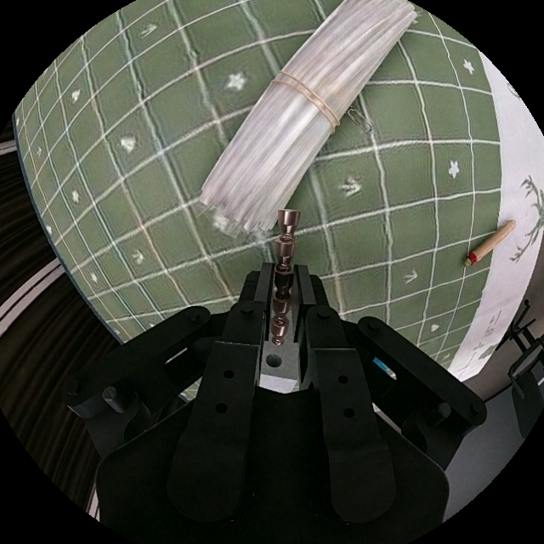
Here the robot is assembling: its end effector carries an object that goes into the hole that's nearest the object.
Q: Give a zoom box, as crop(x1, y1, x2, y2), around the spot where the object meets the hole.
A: crop(200, 260, 340, 400)
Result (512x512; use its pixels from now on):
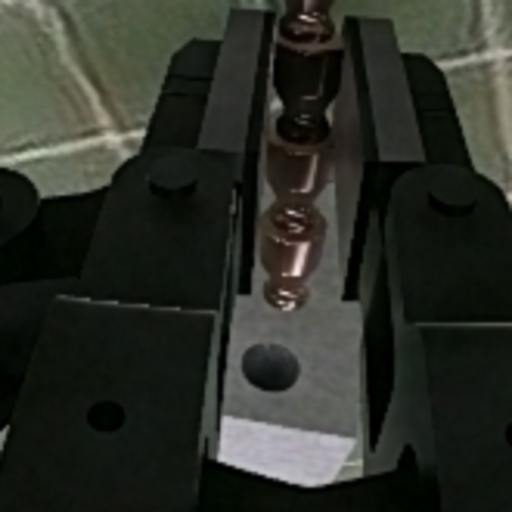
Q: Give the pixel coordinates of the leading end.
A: [286, 297]
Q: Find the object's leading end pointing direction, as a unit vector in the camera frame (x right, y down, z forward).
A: [-0.06, 0.94, 0.33]
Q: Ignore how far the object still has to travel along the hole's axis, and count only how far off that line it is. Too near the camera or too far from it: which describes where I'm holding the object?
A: Too near the camera.
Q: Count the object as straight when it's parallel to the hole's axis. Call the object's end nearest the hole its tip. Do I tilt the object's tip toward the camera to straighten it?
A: No.
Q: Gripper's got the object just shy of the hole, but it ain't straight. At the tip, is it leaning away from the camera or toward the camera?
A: Toward
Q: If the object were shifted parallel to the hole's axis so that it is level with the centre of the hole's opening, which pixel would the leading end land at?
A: [258, 380]
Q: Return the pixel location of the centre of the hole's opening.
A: [270, 366]
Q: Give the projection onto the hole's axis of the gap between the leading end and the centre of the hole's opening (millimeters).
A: 28.6 mm
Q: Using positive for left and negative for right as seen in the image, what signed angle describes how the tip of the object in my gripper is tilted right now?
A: -10.0°
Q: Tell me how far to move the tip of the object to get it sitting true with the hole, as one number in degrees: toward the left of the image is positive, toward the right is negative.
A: 10.0°
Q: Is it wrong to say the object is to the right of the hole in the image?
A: Yes
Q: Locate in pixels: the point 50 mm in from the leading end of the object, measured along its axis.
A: [309, 21]
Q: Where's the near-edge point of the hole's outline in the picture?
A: [262, 390]
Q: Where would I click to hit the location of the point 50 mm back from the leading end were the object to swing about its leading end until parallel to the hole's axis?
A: [358, 64]
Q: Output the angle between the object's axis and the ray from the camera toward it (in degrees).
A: 51.9°
